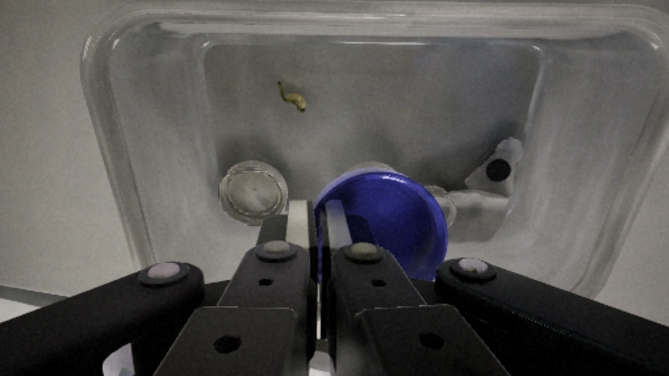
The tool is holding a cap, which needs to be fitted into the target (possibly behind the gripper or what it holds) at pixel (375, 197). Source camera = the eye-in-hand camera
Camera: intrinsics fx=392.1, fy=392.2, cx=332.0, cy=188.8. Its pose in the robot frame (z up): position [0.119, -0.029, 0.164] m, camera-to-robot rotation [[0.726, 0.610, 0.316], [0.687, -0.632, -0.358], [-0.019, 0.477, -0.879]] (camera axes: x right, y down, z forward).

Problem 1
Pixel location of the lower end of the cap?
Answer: (370, 231)
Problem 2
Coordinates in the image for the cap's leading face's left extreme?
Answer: (306, 242)
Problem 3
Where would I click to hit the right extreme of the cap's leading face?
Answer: (434, 220)
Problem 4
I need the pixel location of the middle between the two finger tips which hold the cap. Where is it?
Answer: (314, 231)
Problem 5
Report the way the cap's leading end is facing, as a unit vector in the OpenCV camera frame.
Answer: [-0.07, -0.19, 0.98]
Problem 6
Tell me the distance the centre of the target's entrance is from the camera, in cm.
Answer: 12.8 cm
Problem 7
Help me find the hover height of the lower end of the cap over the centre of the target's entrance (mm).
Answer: 10.5 mm
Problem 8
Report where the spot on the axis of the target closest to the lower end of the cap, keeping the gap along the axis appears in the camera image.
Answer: (378, 214)
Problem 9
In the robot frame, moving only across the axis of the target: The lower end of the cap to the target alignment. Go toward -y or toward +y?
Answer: +y
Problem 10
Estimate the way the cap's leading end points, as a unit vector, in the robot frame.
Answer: [0.14, -0.28, -0.95]
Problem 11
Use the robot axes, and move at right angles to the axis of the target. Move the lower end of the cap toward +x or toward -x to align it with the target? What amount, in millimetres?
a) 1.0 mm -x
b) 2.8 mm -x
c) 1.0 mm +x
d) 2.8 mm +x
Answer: b
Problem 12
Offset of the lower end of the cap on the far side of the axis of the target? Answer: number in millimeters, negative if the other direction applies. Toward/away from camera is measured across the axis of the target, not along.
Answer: +5.7
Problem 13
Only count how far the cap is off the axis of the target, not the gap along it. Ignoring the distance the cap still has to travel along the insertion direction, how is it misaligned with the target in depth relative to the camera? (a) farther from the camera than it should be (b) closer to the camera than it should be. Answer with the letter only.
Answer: a
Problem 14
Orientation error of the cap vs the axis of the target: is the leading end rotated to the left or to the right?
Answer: Left
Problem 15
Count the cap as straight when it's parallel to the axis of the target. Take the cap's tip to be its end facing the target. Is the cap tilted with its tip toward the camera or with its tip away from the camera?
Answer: It's tilted 16° with its tip away from the camera.
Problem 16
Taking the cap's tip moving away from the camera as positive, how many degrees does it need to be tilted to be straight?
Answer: -16°
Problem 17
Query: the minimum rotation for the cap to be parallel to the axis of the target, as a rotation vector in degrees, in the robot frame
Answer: [16, 8, 0]
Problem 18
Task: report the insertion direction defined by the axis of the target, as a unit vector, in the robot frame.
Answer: [0.00, 0.00, -1.00]
